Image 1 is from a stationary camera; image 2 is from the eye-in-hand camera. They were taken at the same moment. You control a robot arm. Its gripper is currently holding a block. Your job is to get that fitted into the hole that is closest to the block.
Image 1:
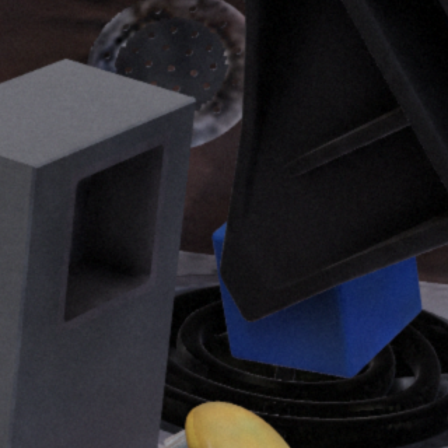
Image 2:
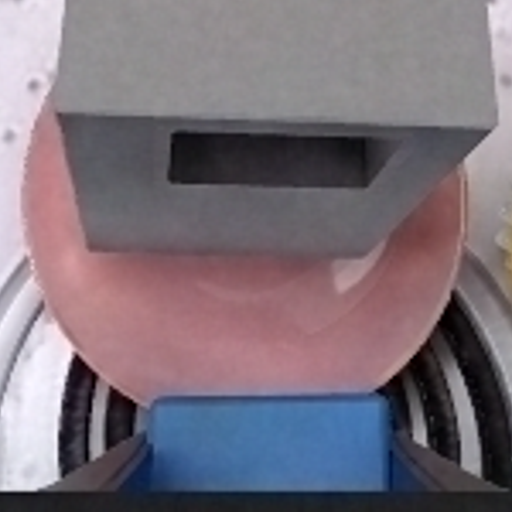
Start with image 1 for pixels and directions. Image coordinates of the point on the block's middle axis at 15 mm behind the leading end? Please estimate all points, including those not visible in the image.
(319, 273)
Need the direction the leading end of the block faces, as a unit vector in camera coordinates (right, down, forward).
[-0.82, -0.13, 0.55]
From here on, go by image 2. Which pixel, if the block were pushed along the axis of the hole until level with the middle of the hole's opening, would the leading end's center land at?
(279, 156)
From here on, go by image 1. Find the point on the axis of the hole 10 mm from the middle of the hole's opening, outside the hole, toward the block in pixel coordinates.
(153, 245)
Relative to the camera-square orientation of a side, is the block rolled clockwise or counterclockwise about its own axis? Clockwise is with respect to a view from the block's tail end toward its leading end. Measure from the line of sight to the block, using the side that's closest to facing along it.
Counterclockwise
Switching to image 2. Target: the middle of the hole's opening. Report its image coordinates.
(277, 162)
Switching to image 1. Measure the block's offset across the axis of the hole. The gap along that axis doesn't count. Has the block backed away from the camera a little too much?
No
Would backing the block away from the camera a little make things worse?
No
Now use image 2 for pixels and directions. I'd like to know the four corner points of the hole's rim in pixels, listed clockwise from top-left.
(172, 130), (405, 138), (365, 189), (167, 183)
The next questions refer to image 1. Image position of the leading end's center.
(257, 263)
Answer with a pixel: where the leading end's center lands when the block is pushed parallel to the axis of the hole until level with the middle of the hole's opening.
(115, 216)
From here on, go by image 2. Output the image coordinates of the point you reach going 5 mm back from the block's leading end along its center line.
(278, 461)
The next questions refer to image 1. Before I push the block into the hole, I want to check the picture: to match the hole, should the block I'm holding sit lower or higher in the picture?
lower
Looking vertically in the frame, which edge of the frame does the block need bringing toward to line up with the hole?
The bottom edge
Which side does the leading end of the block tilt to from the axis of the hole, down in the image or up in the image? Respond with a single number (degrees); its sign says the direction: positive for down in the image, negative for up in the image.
+8
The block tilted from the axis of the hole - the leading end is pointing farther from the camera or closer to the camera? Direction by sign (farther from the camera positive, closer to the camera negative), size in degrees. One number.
+5
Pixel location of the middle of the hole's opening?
(114, 232)
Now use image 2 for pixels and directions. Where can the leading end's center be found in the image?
(278, 419)
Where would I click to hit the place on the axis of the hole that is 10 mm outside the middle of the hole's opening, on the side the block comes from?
(277, 230)
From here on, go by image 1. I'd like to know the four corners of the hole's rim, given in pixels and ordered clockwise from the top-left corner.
(76, 181), (164, 143), (149, 281), (63, 323)
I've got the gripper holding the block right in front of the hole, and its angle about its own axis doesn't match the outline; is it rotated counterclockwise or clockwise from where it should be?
It's rotated 12° counterclockwise from where it should be.
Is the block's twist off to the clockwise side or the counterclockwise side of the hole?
counterclockwise
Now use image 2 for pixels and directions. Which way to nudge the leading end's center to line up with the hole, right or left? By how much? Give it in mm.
0 mm
